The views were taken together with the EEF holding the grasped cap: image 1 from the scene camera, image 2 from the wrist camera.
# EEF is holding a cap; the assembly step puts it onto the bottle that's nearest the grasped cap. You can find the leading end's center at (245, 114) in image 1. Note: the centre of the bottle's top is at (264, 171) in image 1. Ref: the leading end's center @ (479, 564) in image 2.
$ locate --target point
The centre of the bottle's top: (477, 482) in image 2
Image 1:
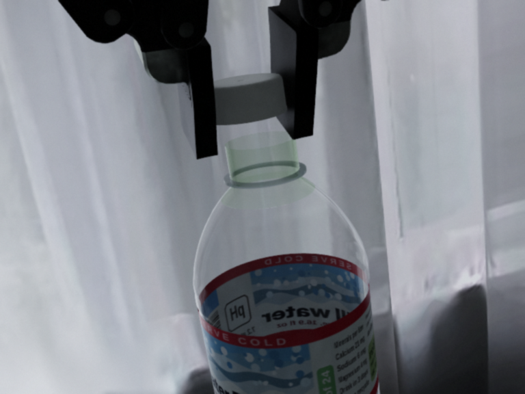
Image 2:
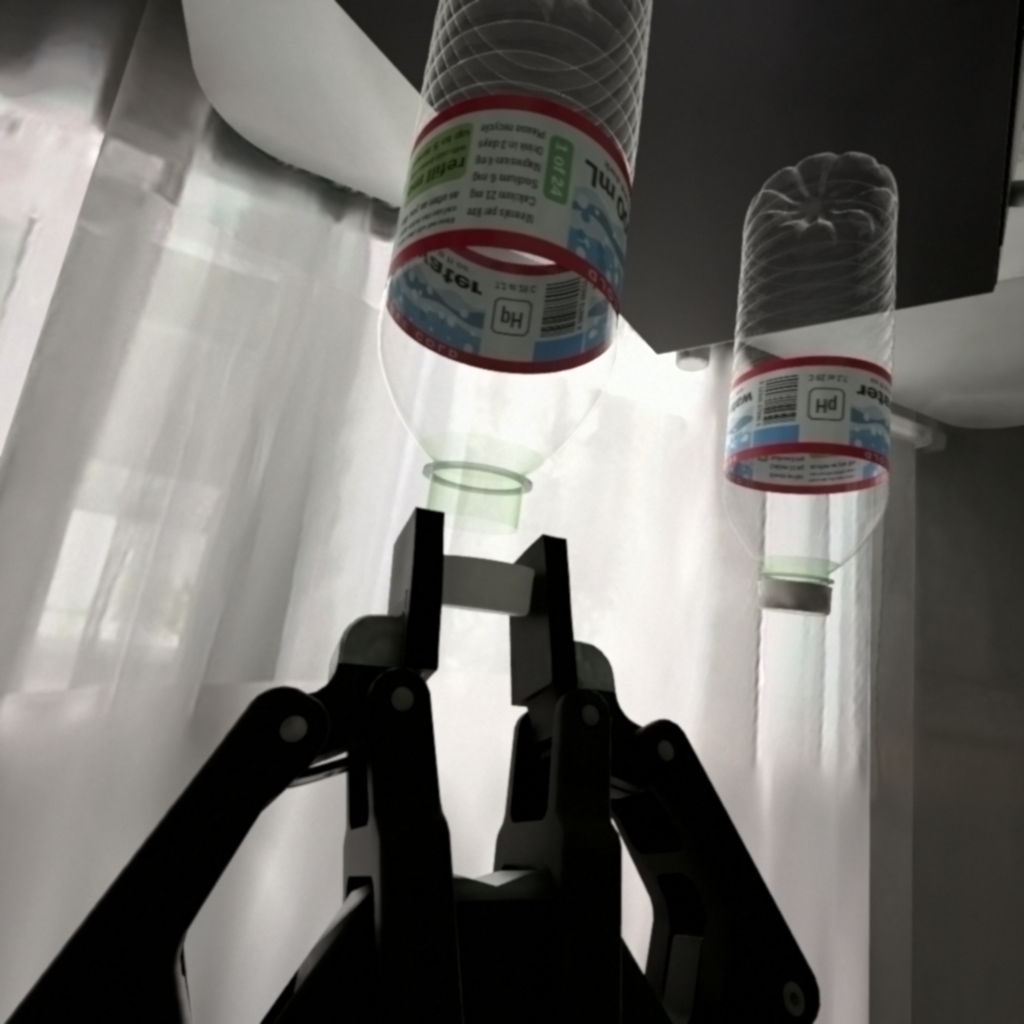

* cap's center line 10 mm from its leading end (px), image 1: (241, 84)
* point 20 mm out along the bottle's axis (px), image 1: (256, 113)
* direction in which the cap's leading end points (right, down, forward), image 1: [0.14, 0.94, 0.32]
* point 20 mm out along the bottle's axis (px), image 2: (465, 560)
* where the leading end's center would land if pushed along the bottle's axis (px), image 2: (491, 485)
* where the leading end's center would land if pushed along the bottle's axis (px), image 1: (254, 174)
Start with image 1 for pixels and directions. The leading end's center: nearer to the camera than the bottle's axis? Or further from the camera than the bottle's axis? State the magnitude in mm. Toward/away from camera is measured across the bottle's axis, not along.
nearer, 1 mm
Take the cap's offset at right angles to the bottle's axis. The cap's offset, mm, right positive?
-3 mm
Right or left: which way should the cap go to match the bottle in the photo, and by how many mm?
Right, 3 mm
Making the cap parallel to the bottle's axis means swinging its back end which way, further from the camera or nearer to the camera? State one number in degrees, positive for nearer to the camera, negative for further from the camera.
-1
